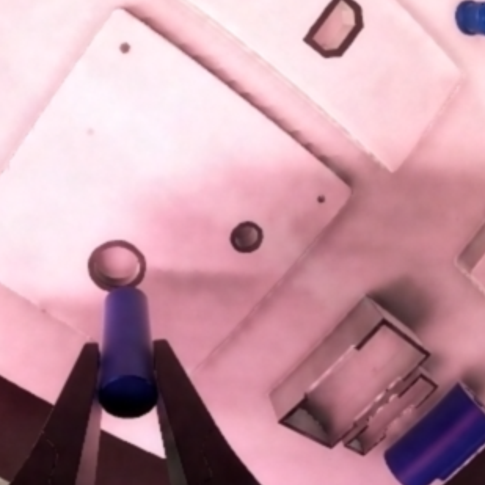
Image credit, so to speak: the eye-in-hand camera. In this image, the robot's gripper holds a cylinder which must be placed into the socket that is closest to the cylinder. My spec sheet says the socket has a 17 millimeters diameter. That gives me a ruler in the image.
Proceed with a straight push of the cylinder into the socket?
Not yet. Move the cylinder 3.6 mm to the left and 6.2 mm toward the viewer. Then slide it straight in.
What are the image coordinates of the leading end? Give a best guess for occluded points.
[126, 305]
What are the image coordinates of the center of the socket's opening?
[116, 267]
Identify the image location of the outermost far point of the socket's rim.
[116, 287]
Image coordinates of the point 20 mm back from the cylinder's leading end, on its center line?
[126, 337]
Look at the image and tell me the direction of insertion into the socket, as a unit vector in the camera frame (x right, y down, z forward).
[0.00, -0.32, 0.95]
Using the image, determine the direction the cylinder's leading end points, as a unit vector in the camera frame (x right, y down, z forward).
[0.00, -0.30, 0.95]
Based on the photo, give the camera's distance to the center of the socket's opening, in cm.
19.1 cm
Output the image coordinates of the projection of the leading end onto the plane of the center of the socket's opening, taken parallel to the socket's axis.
[126, 282]
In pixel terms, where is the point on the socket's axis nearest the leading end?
[116, 289]
